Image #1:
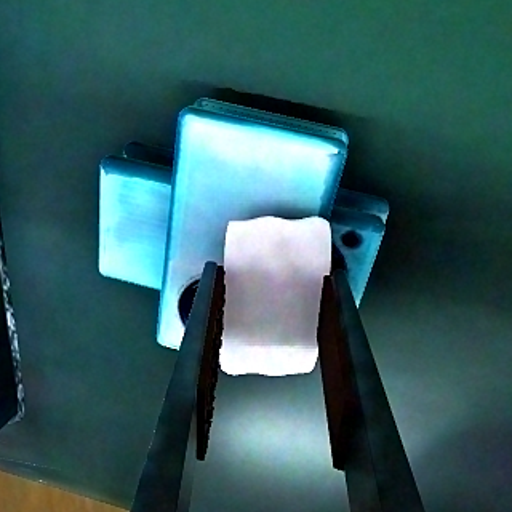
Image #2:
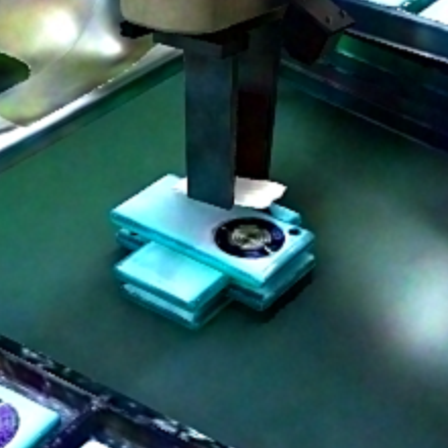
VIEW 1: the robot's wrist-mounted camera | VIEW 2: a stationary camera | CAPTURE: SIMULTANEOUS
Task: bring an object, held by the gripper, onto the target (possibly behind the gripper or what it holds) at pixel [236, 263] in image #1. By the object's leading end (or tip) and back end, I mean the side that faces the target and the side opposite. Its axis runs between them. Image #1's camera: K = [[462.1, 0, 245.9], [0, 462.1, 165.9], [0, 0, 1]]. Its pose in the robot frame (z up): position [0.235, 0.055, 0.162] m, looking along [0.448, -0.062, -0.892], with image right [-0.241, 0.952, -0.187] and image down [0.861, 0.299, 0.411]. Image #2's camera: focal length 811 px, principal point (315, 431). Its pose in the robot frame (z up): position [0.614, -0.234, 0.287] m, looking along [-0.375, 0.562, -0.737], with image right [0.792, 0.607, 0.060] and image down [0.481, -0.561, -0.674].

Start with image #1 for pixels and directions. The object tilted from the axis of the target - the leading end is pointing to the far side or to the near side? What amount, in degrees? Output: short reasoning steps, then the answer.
Leading end at (274, 296)
10 mm back along its center line: (275, 315)
If it were straight, that would be at (270, 317)
The difference has a component of 3.5 px to the near side
At about 2.41 px/mm, that's 3.5 / 2.41 = 1.5 mm
Its back end leans asin(1.5 / 10) = 9° that way, so its leading end points to the far side
So: far side, 9°
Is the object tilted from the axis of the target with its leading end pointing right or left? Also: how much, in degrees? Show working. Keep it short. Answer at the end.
Leading end at (274, 296)
10 mm back along its center line: (275, 315)
If it were straight, that would be at (270, 317)
The difference has a component of 4.1 px right
At about 3.18 px/mm, that's 4.1 / 3.18 = 1.3 mm
Its back end leans asin(1.3 / 10) = 7° that way, so its leading end points left
So: left, 7°
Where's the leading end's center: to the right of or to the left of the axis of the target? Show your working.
Leading end at (274, 296), target at (236, 263)
Gap along the axis ≈ 11.0 mm
Pushed straight on, it lands at (278, 276)
Its miss has a component of 43.9 px right
Scale that way ≈ 2.79 px/mm
Offset = 43.9 / 2.79 = 15.7 mm
So: right
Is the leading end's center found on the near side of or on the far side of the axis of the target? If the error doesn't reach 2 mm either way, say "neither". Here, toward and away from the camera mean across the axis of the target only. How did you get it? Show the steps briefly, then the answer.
Image #1: leading end at (274, 296), target at (236, 263)
Image #2: leading end at (230, 192), target at (211, 221)
Let g be the gap along the axis, d the offset away from image #1's camera, and s the offset to the right in image #1
s ≈ 15.7 mm
In image #1 it looks 6.3 mm out along the axis: 0.62 g + 0.78 d - 0.06 s = 6.3
In image #2 it looks 15.5 mm out along the axis: 0.84 g - 0.36 d + 0.41 s = 15.5
Solving: g = 11.0 mm, d = 0.5 mm
So: neither
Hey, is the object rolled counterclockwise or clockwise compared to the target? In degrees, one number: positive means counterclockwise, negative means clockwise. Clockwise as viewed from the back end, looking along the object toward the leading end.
6
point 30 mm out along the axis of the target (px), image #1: (216, 322)
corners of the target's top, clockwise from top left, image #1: (178, 113), (345, 150), (281, 380), (156, 346)
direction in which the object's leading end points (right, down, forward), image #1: [0.03, -0.31, 0.95]
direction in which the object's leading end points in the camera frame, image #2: [-0.01, 0.80, 0.60]
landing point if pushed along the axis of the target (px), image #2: (230, 209)
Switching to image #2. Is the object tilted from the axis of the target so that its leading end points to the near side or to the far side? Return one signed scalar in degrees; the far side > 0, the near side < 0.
-11
